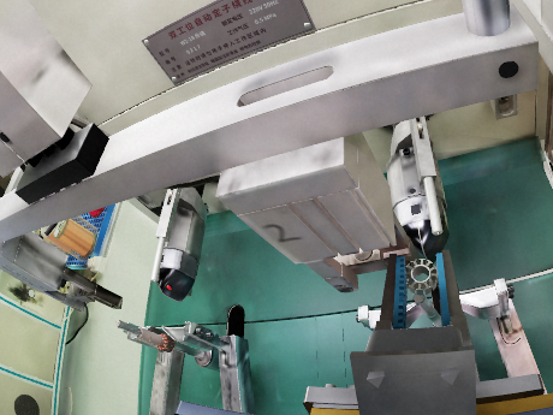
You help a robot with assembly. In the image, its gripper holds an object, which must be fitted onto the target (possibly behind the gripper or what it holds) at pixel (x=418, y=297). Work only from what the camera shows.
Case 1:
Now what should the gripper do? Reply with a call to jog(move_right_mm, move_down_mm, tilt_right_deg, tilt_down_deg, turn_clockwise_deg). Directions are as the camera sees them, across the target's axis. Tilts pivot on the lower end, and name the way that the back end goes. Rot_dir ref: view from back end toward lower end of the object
jog(-5.1, 5.2, -10, 0, 0)
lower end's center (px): (421, 280)
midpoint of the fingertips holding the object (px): (420, 266)
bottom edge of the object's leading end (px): (421, 295)
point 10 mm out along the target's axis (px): (414, 293)
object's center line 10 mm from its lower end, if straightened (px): (417, 274)
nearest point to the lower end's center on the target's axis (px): (412, 290)
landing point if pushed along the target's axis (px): (427, 288)
